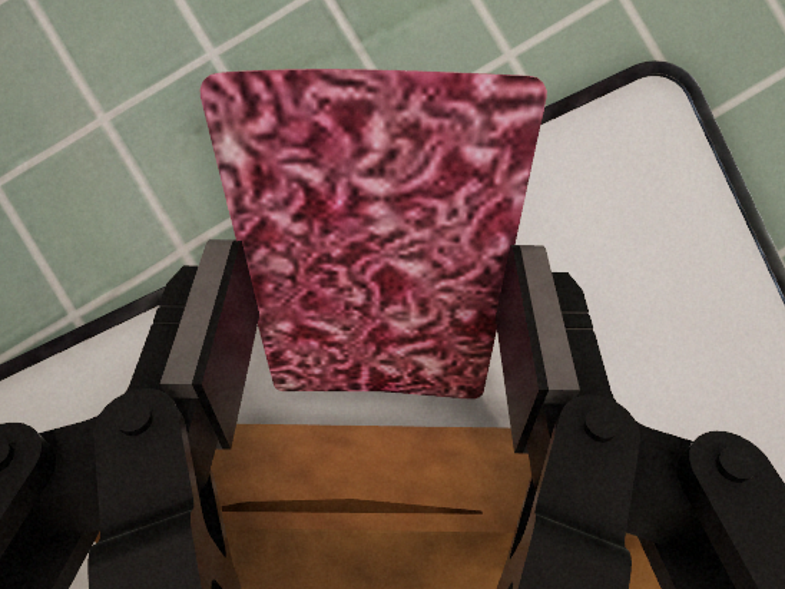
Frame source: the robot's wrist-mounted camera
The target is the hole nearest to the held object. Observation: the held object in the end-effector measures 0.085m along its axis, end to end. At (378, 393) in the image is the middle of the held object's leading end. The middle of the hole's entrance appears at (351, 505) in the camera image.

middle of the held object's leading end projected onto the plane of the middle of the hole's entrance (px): (379, 411)

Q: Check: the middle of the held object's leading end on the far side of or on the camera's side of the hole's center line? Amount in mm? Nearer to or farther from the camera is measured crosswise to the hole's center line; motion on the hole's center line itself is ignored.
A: 34.2 mm to the far side
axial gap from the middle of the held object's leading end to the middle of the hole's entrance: 5.9 mm

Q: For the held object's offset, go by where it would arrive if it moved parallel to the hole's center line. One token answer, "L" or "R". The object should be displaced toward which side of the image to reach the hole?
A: L

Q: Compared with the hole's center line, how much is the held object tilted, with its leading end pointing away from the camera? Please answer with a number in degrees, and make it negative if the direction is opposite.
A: 18

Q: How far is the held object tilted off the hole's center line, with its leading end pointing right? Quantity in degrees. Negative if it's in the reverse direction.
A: 0
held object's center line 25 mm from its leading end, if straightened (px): (377, 311)
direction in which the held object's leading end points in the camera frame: [-0.02, 0.67, 0.74]
